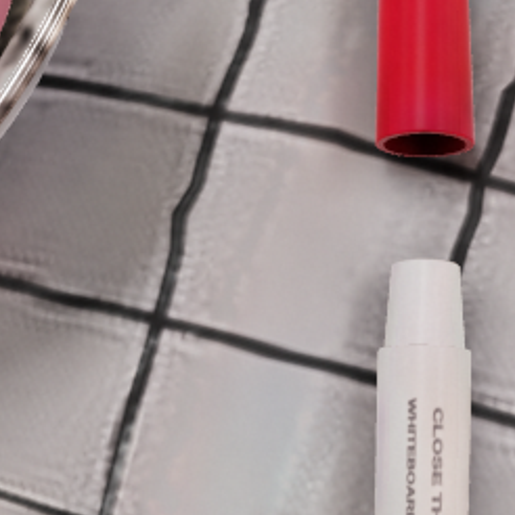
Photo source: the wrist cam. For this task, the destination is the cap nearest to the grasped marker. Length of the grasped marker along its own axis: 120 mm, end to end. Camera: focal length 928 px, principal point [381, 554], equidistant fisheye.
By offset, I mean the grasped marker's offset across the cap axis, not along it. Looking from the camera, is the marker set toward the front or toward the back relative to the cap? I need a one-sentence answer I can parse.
It is set toward the back.
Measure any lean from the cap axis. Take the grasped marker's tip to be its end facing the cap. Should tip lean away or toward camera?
toward
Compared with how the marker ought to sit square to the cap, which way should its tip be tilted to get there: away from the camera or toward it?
Toward it
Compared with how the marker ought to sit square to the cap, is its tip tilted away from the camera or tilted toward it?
Away from the camera
